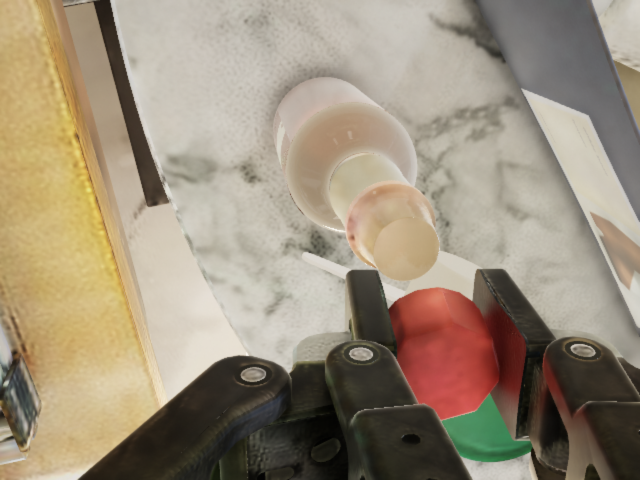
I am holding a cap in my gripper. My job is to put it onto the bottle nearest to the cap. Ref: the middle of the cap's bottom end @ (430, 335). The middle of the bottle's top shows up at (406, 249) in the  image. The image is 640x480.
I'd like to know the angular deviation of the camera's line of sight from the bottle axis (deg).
24.4
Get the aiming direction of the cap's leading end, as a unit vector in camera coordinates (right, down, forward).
[-0.04, -0.45, 0.89]
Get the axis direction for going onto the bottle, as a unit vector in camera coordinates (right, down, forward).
[-0.12, -0.33, 0.94]
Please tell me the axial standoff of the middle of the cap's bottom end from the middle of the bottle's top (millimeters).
34.9
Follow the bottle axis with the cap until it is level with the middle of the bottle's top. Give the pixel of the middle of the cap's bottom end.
(395, 275)
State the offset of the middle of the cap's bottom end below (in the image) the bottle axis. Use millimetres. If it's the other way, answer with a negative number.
+7.2
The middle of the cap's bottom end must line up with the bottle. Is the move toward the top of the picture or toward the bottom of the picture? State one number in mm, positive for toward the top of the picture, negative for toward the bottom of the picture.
+7.2
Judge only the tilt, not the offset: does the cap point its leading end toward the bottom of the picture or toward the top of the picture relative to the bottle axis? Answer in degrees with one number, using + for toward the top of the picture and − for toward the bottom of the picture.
+7.5
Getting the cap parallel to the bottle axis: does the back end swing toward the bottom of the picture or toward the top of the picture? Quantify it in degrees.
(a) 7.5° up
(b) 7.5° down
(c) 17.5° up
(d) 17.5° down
a
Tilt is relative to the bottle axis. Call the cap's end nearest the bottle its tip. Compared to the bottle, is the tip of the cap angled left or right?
Right.
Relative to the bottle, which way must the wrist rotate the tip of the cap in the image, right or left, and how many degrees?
Left, 4.8 degrees
